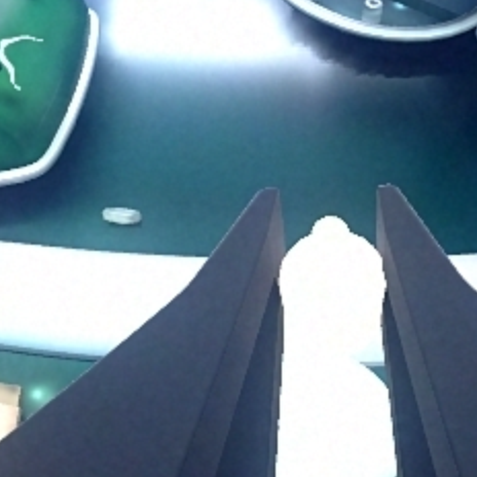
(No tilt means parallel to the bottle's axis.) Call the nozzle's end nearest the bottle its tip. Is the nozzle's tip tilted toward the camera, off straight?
No.
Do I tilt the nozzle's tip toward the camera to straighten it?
Yes.
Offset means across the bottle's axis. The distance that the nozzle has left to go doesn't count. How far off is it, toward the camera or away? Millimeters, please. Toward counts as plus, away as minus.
-9 mm
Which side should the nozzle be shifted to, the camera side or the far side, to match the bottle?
The camera side, 9 mm.
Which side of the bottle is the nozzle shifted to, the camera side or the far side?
The far side, 9 mm.
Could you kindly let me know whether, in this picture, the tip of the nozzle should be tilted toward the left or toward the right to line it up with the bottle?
The tip should be tilted toward the left.
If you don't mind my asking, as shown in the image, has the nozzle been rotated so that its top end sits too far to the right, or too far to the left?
Its top end sits 6° too far to the left.
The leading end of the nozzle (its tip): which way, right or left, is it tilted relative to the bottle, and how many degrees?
Right, 6°
